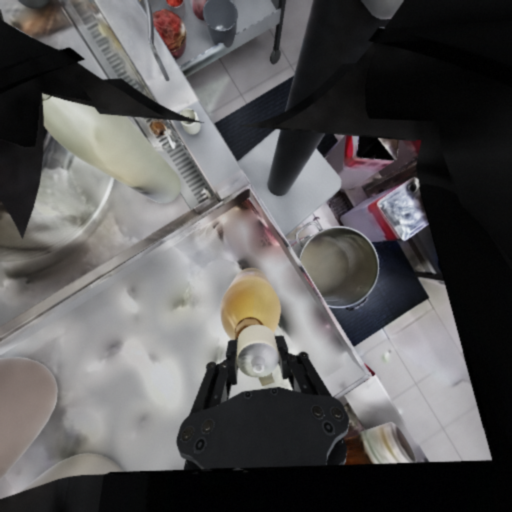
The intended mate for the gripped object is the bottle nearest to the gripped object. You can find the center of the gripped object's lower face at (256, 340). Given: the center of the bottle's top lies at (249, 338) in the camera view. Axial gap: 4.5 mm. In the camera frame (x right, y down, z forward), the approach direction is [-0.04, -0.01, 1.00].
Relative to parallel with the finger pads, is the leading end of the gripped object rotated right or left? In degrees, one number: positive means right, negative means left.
1
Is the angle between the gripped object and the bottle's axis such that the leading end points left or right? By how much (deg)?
0°
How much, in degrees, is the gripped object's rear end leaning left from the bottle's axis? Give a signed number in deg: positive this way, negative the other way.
0
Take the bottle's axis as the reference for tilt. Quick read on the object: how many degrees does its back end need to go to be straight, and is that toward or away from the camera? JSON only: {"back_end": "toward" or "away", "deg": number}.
{"back_end": "toward", "deg": 11}
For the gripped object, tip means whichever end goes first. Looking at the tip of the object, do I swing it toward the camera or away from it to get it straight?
Away
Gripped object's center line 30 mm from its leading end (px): (258, 367)
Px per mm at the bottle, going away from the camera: 1.0
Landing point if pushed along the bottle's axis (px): (256, 338)
